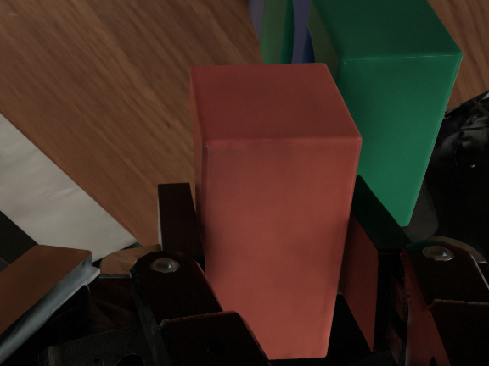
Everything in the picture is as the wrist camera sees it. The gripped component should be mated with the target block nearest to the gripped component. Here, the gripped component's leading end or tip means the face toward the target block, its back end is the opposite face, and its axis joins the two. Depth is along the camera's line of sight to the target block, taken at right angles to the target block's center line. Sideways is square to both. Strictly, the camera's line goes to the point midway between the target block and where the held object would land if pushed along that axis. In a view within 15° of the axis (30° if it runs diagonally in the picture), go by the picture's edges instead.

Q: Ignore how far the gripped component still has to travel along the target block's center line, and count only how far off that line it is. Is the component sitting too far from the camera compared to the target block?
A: No
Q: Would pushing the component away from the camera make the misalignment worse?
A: No
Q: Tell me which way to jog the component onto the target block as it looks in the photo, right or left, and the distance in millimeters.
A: Right, 30.7 millimeters
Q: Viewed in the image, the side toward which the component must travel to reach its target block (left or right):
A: Right
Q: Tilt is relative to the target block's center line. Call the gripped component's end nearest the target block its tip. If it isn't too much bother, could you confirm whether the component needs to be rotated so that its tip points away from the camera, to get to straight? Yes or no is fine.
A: No
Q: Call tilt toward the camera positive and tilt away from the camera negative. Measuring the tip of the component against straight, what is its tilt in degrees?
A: -8°
